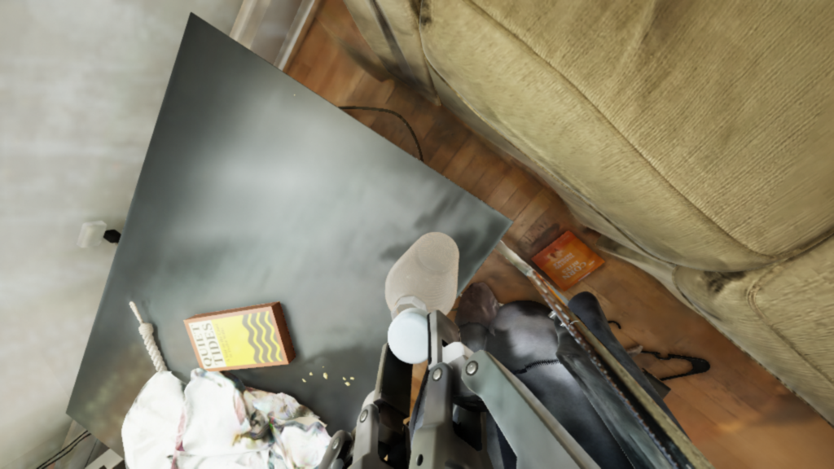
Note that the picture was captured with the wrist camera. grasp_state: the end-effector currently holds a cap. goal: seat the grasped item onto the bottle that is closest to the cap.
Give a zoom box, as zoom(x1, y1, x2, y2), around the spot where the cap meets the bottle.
zoom(380, 270, 480, 370)
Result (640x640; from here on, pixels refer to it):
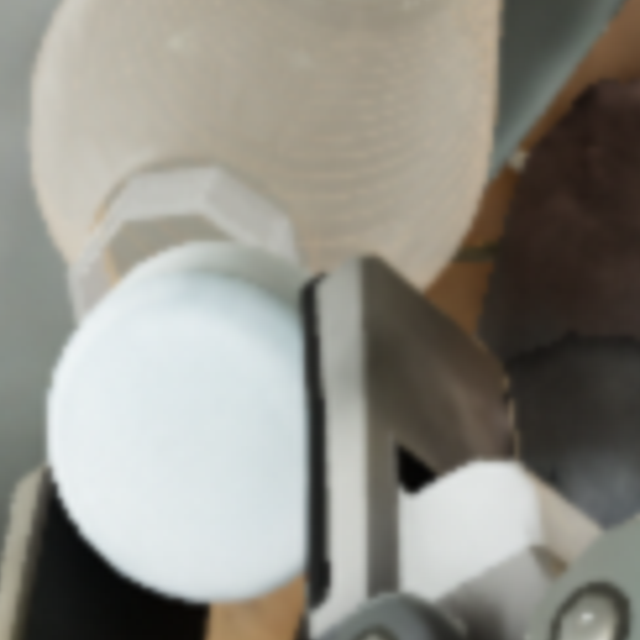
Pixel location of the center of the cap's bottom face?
(226, 393)
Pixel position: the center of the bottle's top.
(178, 307)
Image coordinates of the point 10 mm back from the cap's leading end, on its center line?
(206, 429)
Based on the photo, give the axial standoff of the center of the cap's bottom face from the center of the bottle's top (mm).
10.9 mm
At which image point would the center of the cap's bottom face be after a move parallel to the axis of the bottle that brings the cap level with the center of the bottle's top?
(245, 337)
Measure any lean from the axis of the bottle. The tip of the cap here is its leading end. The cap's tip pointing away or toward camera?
away
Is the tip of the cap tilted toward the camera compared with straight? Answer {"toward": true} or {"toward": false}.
{"toward": false}
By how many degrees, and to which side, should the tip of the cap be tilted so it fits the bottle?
4° to the left
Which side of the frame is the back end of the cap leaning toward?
Left
